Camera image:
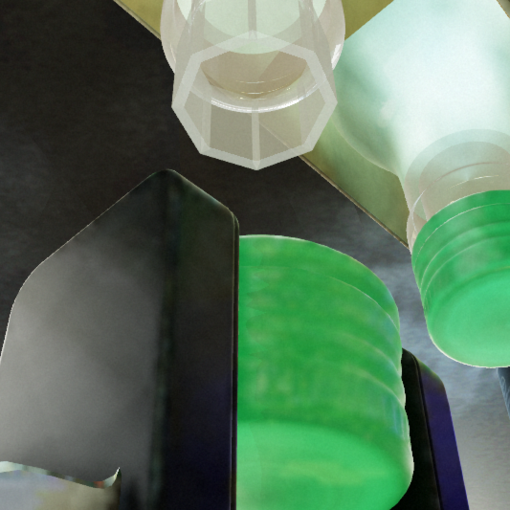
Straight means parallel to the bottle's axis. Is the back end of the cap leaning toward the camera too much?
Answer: No
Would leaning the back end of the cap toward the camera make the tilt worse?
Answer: No
